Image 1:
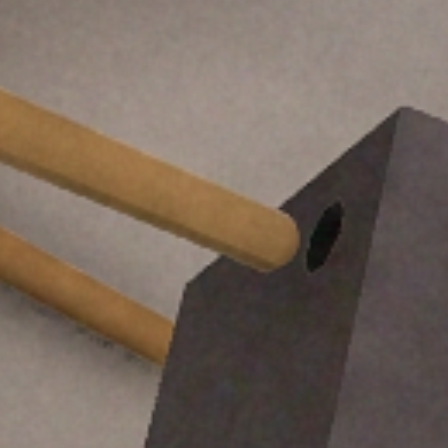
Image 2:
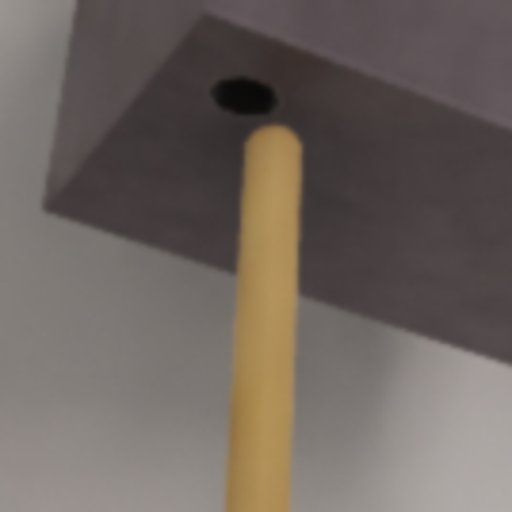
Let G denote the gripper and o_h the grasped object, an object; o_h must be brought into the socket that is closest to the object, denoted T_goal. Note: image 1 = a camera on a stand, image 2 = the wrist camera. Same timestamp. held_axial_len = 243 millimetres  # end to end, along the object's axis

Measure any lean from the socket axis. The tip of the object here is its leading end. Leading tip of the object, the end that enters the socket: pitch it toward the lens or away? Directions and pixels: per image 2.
Toward the lens

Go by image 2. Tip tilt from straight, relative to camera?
6° away from the camera.

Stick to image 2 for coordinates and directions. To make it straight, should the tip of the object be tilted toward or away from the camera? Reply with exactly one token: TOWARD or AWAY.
TOWARD

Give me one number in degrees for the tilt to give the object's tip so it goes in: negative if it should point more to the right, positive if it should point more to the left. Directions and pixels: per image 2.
-5°

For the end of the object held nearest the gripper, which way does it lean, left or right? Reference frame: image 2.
right

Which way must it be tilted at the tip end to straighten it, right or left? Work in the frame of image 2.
right

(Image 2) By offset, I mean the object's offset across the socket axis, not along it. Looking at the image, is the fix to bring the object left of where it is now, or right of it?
The fix is to bring it left.
